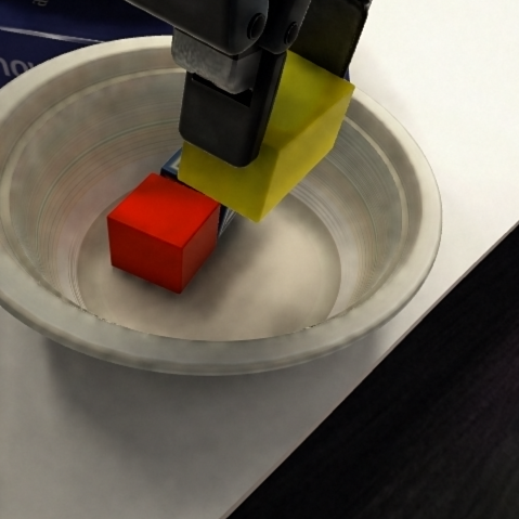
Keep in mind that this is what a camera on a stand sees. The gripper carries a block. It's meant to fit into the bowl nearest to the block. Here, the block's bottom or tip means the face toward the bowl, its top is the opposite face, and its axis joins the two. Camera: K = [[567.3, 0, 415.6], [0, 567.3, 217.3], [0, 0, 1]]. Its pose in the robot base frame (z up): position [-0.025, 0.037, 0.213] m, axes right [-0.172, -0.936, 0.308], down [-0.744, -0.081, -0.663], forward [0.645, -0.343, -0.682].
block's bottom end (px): (262,162)
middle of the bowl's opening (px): (230,164)
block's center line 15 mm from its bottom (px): (272,127)
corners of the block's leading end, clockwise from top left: (175,179), (267,112), (332,148), (257,225)
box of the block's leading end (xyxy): [175, 112, 332, 225]
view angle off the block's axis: 52 degrees
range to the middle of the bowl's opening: 20.9 cm
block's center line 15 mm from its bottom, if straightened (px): (268,128)
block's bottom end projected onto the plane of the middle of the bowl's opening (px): (260,173)
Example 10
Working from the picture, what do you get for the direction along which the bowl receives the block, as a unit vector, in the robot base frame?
[0.00, 0.00, -1.00]
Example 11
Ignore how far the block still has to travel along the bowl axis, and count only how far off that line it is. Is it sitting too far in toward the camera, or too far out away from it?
Too far in toward the camera
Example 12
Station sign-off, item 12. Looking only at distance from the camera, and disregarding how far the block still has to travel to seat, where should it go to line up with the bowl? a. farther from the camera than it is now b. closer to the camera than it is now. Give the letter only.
a
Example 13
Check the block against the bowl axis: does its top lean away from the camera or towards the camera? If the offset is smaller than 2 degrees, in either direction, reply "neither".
away
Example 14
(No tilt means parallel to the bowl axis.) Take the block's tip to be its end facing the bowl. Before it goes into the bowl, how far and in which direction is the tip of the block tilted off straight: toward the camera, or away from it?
4° toward the camera
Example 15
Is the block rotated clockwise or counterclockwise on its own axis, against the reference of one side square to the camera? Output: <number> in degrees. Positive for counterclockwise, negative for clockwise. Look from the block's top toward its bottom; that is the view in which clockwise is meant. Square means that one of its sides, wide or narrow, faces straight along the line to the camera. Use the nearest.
-21
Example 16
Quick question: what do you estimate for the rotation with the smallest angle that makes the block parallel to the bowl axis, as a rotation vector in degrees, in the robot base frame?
[-5, -4, 0]
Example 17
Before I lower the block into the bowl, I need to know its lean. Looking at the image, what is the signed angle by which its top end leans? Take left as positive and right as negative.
-5°
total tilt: 7 degrees
